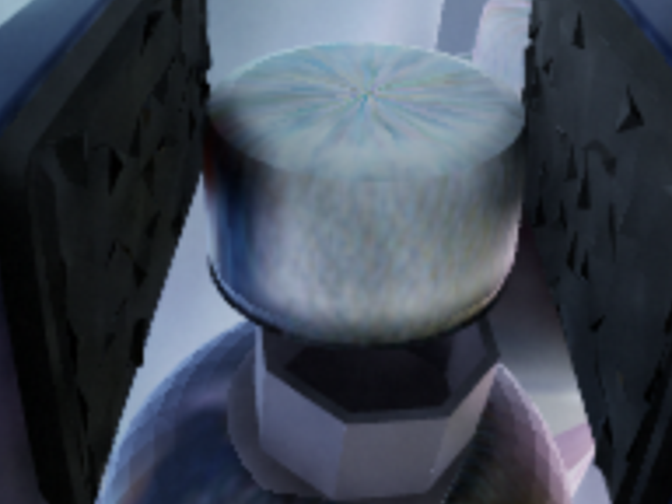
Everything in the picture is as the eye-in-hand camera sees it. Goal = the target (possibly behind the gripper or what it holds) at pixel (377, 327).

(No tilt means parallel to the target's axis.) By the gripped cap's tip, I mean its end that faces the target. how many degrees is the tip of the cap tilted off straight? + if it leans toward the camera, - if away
+8°
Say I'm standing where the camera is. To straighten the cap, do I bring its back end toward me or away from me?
Toward
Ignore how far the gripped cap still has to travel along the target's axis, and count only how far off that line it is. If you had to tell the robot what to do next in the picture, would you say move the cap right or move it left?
I'd say move it right.
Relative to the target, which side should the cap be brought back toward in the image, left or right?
Right
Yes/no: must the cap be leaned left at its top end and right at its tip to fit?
no
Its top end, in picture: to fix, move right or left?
right
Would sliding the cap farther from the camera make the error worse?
Yes
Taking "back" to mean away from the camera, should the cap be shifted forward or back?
forward
